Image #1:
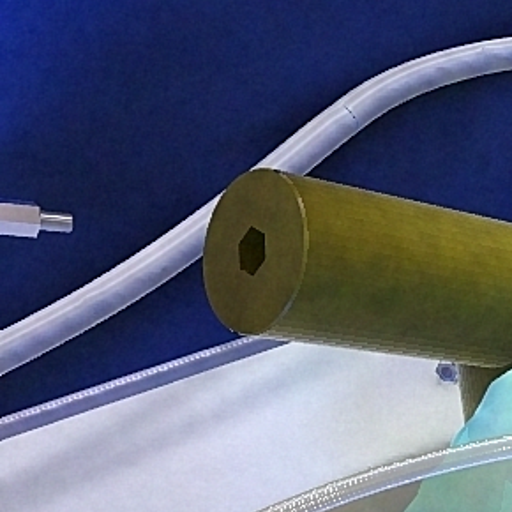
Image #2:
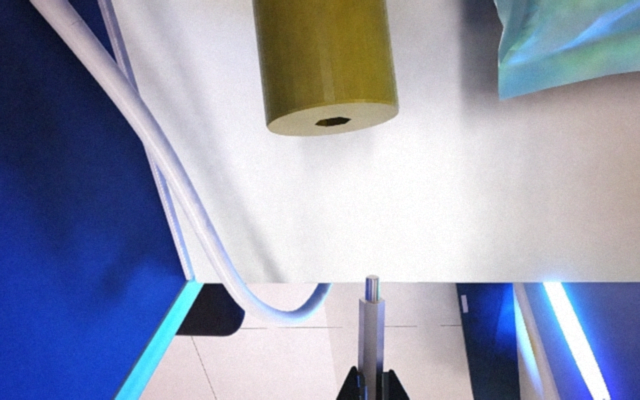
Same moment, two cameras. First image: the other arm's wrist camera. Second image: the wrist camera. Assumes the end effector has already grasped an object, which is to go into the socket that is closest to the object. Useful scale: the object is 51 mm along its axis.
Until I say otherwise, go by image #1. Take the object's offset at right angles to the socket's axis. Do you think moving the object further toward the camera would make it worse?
Yes
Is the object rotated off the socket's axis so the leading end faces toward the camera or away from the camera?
Toward
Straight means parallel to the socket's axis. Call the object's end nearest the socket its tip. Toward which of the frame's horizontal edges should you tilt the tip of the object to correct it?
Toward the bottom edge
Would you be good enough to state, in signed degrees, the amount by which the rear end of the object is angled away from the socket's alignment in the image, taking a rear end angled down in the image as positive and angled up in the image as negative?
+5°
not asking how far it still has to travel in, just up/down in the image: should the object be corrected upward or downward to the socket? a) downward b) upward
b
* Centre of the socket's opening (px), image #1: [252, 251]
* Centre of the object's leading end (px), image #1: [70, 223]
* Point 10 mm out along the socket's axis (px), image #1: [199, 241]
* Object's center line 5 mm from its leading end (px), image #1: [35, 219]
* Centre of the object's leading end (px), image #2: [372, 276]
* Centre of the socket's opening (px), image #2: [332, 122]
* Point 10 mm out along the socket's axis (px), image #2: [338, 167]
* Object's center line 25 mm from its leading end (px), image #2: [370, 386]
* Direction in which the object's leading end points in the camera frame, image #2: [0.01, -0.99, -0.11]
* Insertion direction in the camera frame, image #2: [-0.12, -0.99, 0.03]
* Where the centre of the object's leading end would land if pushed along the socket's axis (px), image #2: [353, 118]
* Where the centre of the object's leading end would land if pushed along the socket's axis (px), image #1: [267, 257]
